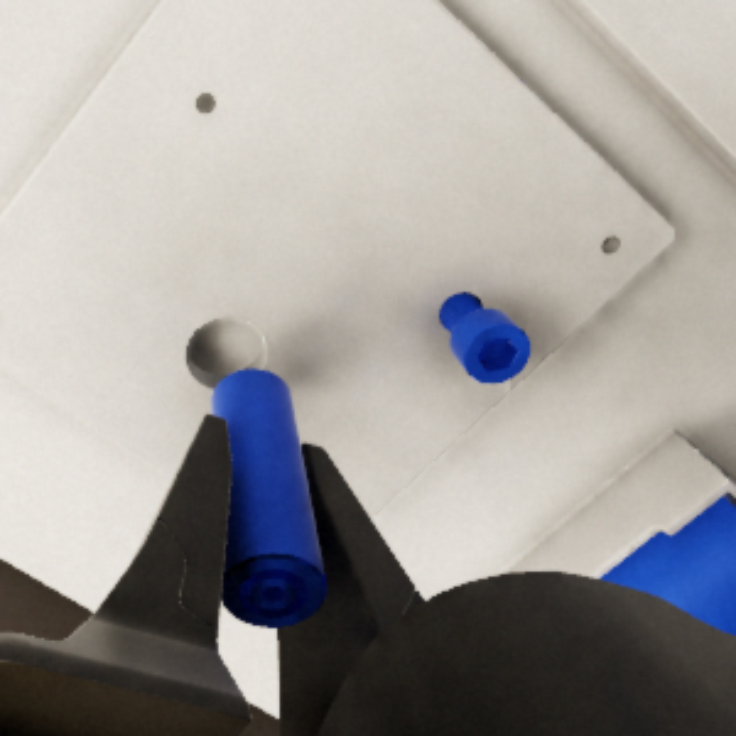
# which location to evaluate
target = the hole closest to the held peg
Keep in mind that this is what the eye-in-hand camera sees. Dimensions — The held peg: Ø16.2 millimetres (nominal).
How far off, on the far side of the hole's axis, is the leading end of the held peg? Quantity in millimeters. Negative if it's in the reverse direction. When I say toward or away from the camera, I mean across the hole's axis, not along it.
+5.5

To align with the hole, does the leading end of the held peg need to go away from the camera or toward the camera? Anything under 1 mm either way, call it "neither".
Toward

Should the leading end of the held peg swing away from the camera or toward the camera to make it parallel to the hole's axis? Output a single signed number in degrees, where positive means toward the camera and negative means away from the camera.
-5.5

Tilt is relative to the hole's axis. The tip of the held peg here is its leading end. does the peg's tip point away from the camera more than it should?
no

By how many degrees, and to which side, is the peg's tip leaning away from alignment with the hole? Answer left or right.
4.8 degrees, right

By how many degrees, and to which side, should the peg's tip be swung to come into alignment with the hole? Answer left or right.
4.8 degrees, left

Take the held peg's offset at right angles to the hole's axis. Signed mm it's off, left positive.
-2.6 mm

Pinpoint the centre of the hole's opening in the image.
(226,355)

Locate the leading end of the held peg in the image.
(251,400)

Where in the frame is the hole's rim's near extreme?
(217,319)

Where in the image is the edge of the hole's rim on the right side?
(266,345)

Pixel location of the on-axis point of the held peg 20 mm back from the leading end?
(258,466)

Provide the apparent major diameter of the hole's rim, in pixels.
81

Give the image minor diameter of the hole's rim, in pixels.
71

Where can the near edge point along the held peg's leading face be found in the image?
(242,368)

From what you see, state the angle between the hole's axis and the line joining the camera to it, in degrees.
27.8

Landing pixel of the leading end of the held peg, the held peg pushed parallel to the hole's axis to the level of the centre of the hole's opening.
(244,374)

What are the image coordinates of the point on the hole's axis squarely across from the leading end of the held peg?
(232,380)

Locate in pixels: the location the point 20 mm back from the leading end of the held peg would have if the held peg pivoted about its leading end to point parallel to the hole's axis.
(265,456)
